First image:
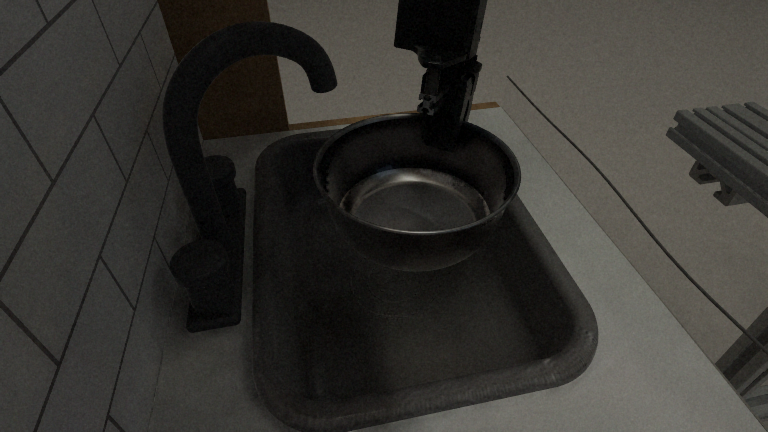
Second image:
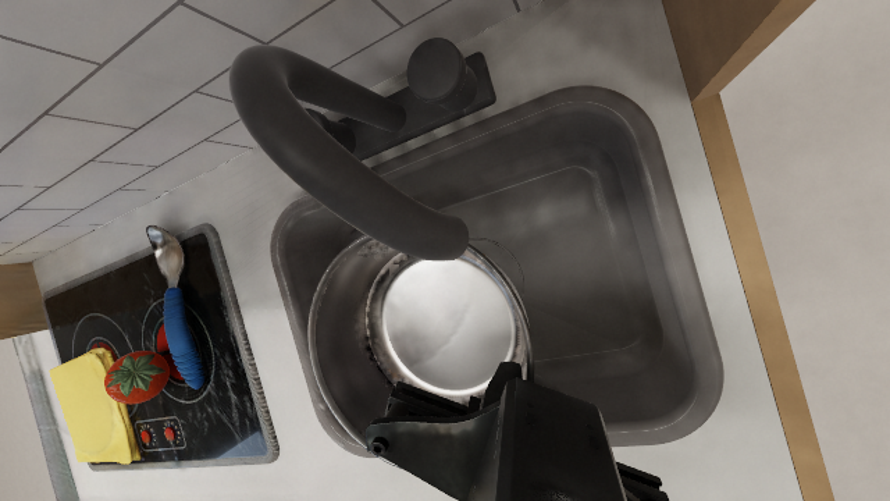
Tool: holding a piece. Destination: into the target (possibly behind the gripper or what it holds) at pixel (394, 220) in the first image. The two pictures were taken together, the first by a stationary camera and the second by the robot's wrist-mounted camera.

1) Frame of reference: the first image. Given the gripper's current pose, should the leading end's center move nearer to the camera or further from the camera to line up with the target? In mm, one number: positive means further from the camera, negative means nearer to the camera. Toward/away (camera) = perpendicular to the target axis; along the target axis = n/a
1.7

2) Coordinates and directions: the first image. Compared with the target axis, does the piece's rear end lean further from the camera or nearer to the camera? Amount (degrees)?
0°

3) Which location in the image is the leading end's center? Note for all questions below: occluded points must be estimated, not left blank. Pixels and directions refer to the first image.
(413, 222)

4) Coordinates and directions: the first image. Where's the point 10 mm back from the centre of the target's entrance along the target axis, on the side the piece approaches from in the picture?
(394, 208)

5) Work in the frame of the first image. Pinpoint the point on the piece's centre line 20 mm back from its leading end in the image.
(414, 198)

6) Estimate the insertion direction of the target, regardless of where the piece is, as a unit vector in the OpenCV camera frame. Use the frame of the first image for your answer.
[0.01, 0.74, 0.67]

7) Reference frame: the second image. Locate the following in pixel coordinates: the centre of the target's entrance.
(446, 303)

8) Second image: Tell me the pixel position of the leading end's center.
(444, 325)

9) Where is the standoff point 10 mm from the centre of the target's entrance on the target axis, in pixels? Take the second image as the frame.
(439, 308)

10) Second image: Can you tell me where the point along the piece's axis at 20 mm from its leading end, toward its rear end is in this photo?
(430, 335)

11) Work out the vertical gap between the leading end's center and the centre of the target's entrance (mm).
0.3

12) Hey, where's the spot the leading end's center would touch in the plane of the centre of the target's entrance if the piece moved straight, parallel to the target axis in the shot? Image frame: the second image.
(444, 324)

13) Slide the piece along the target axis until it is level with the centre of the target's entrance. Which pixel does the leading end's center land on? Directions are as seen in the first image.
(413, 222)

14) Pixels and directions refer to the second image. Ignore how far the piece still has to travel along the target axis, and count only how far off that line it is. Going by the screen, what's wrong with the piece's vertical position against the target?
It's low

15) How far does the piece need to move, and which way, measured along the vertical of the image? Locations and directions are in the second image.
12.6 mm toward the top

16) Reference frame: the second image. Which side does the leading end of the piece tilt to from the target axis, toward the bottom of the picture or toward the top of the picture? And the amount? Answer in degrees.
0°
